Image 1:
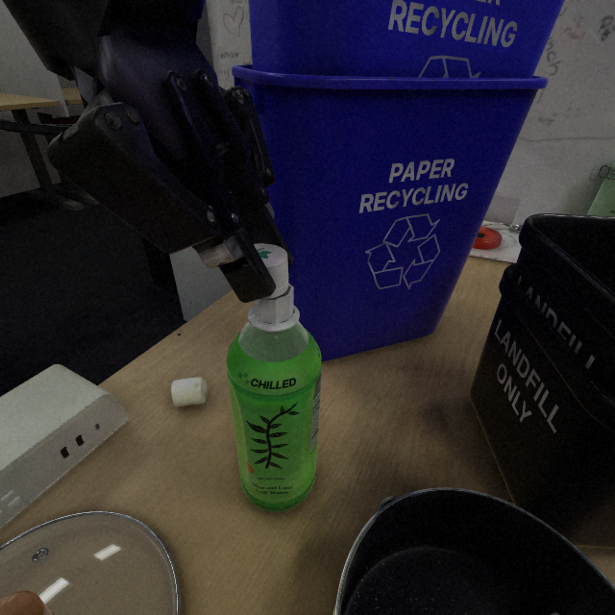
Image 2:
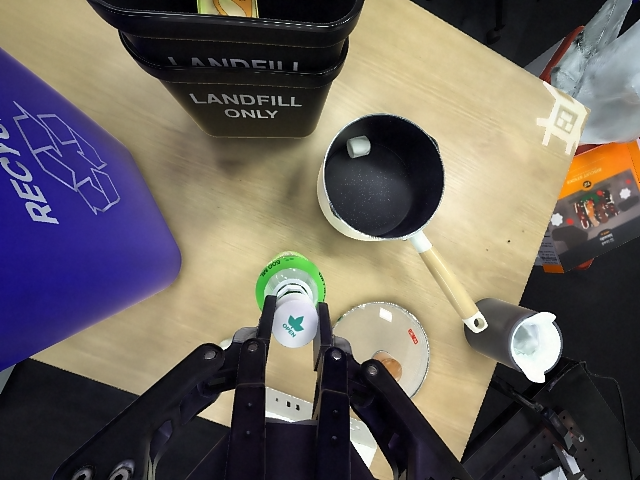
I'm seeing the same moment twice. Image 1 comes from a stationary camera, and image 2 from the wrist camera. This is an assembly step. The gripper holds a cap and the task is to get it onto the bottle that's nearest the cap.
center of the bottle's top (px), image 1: (272, 288)
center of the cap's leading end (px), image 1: (263, 285)
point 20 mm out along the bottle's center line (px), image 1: (272, 258)
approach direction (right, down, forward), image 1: [-0.03, 0.82, 0.57]
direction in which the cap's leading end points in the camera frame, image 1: [-0.02, 0.82, 0.57]
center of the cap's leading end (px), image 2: (294, 314)
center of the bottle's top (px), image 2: (292, 305)
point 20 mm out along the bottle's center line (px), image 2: (293, 313)
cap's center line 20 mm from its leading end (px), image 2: (295, 323)
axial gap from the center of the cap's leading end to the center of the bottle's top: 2.2 mm
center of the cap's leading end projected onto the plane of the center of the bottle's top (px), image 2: (294, 313)
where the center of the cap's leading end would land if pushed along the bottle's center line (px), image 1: (263, 289)
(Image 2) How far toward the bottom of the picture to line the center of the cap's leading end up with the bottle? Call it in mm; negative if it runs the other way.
-5.6
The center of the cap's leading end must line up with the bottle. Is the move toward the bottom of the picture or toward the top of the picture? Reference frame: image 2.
up
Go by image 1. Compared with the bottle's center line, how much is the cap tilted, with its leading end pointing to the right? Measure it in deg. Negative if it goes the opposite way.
0
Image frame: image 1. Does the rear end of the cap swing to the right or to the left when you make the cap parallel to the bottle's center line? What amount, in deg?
0 degrees
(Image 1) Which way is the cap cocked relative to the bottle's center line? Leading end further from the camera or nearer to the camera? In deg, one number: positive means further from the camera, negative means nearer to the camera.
0
